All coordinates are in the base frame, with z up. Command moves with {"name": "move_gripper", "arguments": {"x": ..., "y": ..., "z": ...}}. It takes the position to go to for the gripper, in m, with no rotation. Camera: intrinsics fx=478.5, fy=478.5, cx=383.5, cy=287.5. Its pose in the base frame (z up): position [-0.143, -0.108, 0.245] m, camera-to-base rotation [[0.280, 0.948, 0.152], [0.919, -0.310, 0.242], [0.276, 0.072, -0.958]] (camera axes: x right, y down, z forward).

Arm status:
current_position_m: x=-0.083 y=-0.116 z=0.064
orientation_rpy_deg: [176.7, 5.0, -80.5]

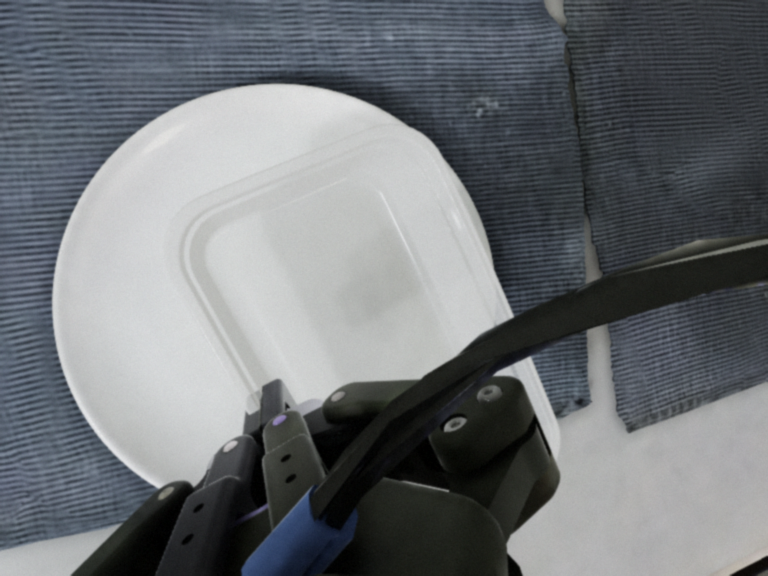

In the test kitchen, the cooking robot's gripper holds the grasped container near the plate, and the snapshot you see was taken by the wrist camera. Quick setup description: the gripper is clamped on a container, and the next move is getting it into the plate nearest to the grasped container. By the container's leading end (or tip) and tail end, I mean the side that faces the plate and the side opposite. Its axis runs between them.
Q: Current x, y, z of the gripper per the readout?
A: x=-0.083 y=-0.116 z=0.064
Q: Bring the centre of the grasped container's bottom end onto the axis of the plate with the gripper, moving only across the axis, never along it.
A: {"name": "move_gripper", "arguments": {"x": -0.103, "y": -0.135, "z": 0.064}}
